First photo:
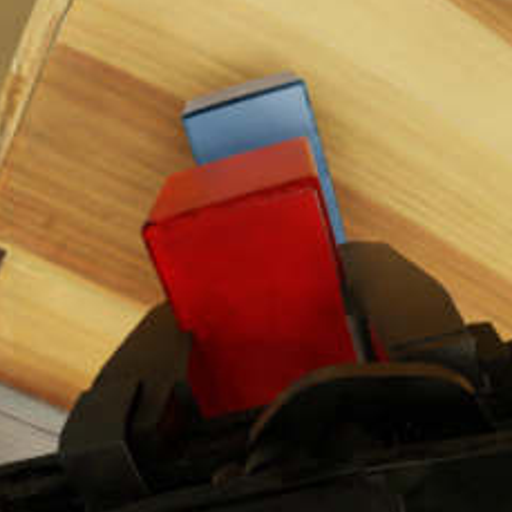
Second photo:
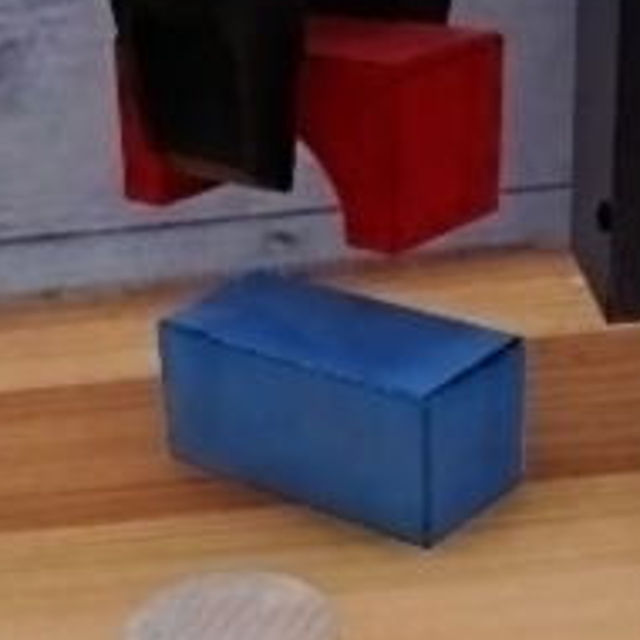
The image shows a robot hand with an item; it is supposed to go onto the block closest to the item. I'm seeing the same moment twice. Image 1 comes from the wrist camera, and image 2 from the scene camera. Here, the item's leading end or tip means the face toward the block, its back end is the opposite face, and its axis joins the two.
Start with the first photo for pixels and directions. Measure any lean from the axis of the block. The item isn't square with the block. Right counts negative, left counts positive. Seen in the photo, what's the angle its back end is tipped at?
4°
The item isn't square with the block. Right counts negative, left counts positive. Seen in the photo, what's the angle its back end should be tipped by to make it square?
-4°
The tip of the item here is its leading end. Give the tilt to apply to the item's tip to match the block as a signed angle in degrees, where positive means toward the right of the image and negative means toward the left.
-4°
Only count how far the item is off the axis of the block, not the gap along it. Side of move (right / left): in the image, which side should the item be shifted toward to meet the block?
Right
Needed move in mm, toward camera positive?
9 mm
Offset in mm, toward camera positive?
-9 mm
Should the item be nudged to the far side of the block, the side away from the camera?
No
